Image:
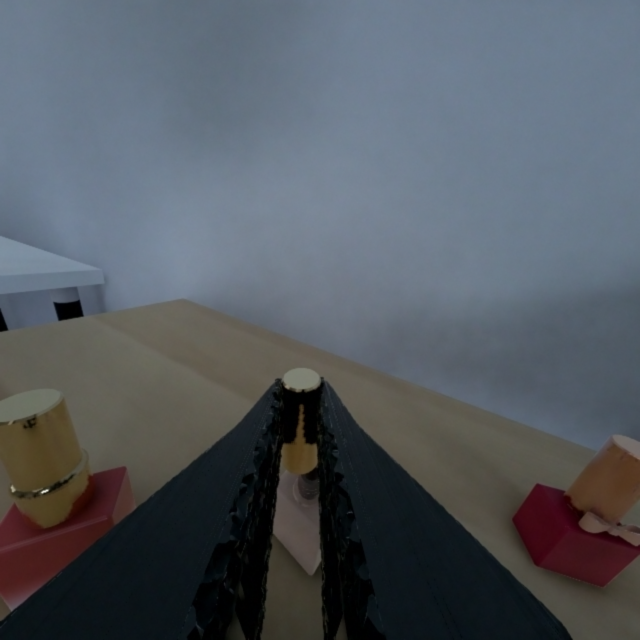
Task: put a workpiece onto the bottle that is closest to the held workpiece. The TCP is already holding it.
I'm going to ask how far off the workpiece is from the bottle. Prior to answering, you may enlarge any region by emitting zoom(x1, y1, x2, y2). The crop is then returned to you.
zoom(240, 370, 380, 510)
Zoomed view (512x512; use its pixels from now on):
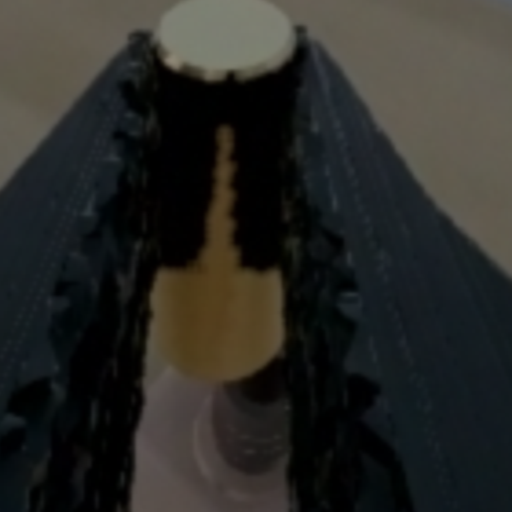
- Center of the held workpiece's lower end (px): [219, 314]
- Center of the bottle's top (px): [262, 377]
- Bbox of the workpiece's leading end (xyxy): [150, 256, 288, 381]
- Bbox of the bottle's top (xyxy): [220, 337, 304, 420]
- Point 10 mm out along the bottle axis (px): [273, 318]
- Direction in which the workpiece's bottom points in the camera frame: [-0.04, 0.93, 0.35]
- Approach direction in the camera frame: [-0.13, 0.93, 0.35]
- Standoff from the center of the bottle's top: 10.2 mm
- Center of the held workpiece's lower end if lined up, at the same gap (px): [273, 316]
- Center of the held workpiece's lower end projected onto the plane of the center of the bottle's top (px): [211, 375]
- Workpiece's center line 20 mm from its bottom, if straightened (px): [238, 181]

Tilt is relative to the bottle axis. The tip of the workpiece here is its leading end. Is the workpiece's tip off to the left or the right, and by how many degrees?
The right, 5°

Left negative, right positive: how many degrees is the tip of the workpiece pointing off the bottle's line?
5°

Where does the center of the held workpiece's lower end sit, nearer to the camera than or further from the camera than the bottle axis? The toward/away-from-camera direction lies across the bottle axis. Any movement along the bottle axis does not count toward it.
Nearer

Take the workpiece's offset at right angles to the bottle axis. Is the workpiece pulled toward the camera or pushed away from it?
pulled

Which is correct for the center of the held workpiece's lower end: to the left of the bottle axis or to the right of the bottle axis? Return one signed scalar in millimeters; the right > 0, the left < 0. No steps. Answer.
-6.2

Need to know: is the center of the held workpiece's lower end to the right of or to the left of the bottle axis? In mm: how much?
6.2 mm left
